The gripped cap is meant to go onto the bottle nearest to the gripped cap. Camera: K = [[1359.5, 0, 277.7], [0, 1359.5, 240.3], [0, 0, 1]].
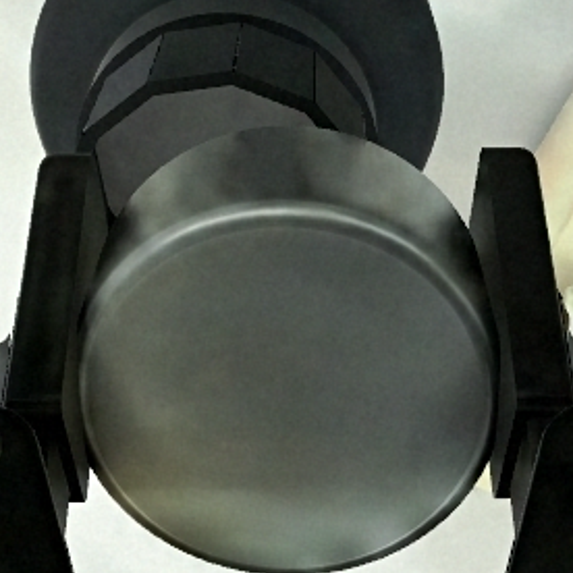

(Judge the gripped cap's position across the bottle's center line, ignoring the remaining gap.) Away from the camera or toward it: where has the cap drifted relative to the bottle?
Away from it

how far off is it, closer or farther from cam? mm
farther, 4 mm

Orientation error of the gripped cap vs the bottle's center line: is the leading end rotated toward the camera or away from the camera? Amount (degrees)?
1 deg away
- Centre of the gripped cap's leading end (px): (289, 308)
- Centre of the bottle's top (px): (217, 223)
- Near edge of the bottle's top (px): (226, 70)
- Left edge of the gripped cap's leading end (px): (95, 292)
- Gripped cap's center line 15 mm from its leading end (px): (285, 366)
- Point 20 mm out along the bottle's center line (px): (208, 291)
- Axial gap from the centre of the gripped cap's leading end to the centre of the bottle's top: 15 mm
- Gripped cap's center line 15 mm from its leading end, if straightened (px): (288, 368)
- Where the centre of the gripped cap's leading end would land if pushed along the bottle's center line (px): (290, 255)
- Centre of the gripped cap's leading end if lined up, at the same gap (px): (210, 274)
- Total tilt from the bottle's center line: 2 deg
